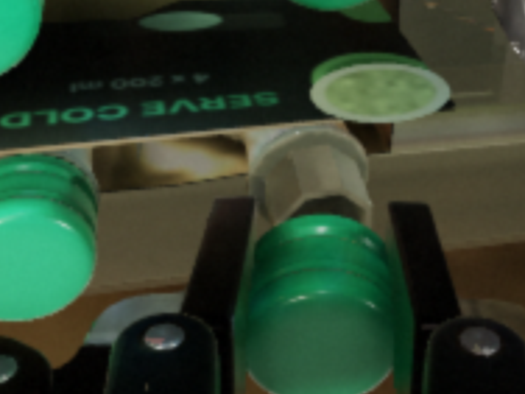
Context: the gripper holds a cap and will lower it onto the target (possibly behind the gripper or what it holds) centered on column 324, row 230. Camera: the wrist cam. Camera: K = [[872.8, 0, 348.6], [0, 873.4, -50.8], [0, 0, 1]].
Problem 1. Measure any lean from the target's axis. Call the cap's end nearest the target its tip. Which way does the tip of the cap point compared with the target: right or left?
Right

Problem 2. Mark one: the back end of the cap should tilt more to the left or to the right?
right

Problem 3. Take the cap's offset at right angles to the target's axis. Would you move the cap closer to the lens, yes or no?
No

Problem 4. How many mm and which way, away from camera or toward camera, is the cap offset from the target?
8.3 mm toward the camera.

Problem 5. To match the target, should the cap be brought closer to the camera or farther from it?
Farther

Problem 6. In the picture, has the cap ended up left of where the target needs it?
Yes

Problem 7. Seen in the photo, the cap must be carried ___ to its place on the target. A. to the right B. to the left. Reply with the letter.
A
